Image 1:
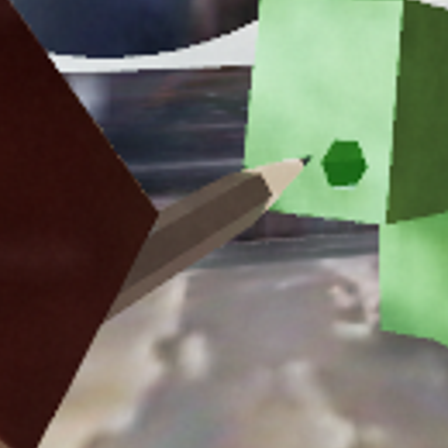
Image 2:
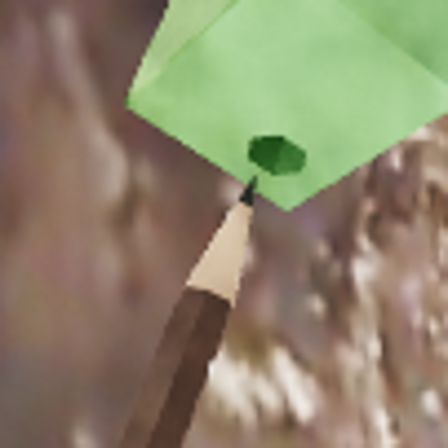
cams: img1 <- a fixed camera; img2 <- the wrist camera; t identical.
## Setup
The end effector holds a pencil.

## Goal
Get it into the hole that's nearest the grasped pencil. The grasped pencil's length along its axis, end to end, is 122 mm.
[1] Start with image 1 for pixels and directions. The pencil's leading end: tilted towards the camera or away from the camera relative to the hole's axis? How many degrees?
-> 2° away

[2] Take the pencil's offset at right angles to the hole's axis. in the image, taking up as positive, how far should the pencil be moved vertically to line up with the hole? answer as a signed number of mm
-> -1 mm

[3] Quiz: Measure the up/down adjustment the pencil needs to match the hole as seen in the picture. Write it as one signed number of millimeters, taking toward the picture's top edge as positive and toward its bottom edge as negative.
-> -1 mm

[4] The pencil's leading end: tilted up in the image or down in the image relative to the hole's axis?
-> up

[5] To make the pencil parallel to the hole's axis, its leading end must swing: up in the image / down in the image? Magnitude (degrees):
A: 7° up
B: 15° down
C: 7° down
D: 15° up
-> B

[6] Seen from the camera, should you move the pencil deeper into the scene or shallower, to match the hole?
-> Shallower
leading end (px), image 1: (310, 157)
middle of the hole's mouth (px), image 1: (344, 164)
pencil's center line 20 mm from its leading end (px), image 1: (234, 202)
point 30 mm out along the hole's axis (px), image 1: (223, 174)
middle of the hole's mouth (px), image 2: (276, 155)
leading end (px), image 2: (254, 178)
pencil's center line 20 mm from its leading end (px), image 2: (196, 329)
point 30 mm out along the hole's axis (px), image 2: (212, 359)
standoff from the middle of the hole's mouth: 6 mm
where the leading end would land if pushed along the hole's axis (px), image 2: (266, 141)
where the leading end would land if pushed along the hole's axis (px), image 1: (330, 155)

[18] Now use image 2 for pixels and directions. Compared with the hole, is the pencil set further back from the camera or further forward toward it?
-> Further forward
